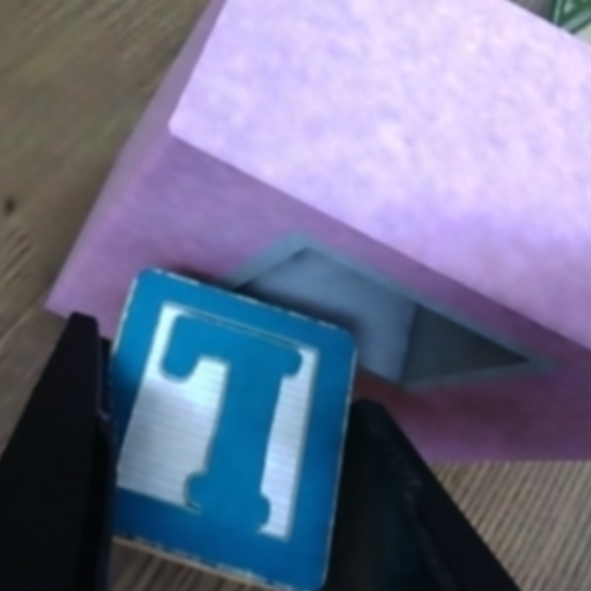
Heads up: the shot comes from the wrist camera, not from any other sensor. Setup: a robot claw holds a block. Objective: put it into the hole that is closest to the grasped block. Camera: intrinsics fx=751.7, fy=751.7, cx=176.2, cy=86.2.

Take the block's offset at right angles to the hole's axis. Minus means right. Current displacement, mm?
18 mm
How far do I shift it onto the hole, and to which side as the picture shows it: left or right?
18 mm to the right
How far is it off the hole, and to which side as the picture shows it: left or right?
18 mm to the left
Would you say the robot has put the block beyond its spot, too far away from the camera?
Yes
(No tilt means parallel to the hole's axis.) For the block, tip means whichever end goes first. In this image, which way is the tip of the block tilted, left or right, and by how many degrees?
Left, 7 degrees
